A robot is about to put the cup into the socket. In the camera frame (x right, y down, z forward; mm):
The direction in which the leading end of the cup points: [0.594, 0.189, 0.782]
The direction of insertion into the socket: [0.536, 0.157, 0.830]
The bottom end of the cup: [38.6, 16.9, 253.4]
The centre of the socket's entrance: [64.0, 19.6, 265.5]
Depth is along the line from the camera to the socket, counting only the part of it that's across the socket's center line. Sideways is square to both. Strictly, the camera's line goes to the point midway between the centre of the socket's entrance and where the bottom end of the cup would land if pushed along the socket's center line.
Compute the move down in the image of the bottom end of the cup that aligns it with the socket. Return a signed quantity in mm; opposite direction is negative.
-4.1
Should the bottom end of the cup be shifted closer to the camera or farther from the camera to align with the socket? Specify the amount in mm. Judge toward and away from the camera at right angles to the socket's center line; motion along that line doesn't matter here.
14.3 mm closer
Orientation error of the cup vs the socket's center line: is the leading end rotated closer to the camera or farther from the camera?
closer
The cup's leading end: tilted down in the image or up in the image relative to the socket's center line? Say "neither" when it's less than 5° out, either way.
neither
